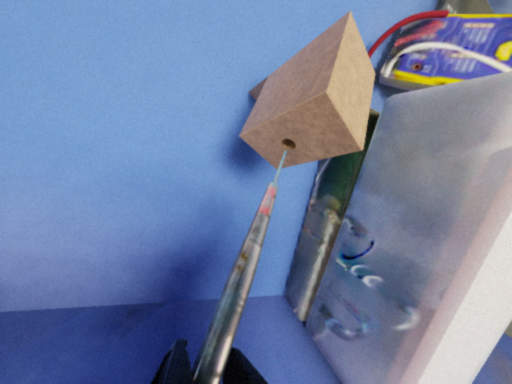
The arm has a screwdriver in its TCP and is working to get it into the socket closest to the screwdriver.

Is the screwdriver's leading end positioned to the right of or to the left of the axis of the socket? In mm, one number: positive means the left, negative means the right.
0.2
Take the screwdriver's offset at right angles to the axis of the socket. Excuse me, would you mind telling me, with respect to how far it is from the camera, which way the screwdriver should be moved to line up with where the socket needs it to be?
Nearer the camera
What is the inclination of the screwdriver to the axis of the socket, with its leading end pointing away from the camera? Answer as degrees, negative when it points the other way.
0.8
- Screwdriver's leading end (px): x=285, y=151
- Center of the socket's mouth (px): x=288, y=144
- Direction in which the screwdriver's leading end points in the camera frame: [0.34, -0.86, 0.37]
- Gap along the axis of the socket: 2.3 mm
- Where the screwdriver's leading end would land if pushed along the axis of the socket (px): x=287, y=147
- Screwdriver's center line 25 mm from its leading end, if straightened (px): x=269, y=196
